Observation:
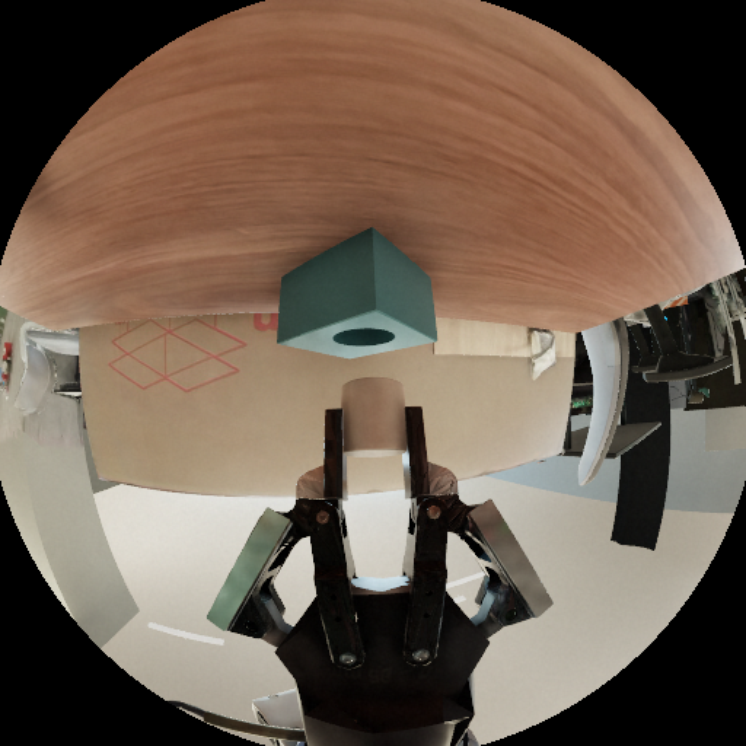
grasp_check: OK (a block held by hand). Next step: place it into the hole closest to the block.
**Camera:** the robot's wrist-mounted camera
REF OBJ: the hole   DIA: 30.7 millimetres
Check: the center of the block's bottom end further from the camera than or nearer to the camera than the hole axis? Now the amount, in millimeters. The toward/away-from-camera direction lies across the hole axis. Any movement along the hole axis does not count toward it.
Unclear from this view: probably between 12.0 mm nearer and 0.0 mm. I'd look again from closer, or from another side.
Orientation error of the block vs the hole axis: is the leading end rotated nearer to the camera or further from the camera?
further
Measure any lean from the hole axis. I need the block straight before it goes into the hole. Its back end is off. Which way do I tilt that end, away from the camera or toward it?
Away from the camera.
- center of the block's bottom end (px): x=372, y=388
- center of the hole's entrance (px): x=364, y=338
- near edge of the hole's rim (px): x=363, y=328
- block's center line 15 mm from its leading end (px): x=373, y=420
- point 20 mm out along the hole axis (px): x=365, y=379
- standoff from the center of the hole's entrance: 25.1 mm
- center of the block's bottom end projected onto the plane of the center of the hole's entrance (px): x=370, y=335
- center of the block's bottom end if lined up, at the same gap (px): x=365, y=389
